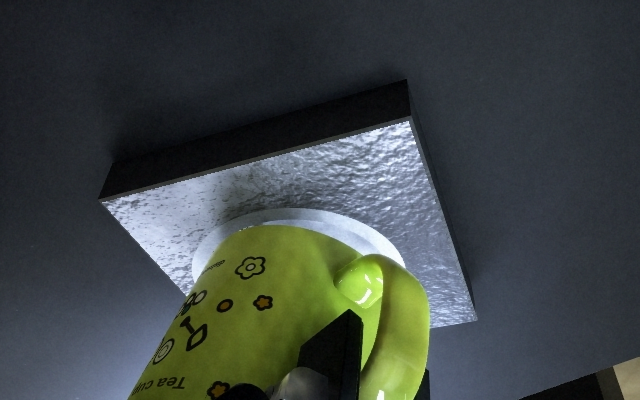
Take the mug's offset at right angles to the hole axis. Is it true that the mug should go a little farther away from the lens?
Yes
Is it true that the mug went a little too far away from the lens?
No
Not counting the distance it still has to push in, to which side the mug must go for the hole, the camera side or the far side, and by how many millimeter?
To the far side, 13 mm.
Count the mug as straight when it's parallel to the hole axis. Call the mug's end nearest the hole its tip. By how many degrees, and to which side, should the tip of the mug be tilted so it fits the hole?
14° to the left
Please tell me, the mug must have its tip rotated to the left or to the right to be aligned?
To the left.
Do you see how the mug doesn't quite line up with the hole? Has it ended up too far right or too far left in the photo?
It's ended up too far right.
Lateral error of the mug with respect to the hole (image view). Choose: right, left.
Right
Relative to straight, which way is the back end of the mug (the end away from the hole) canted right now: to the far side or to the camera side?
Camera side
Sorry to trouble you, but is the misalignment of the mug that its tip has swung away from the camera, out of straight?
Yes
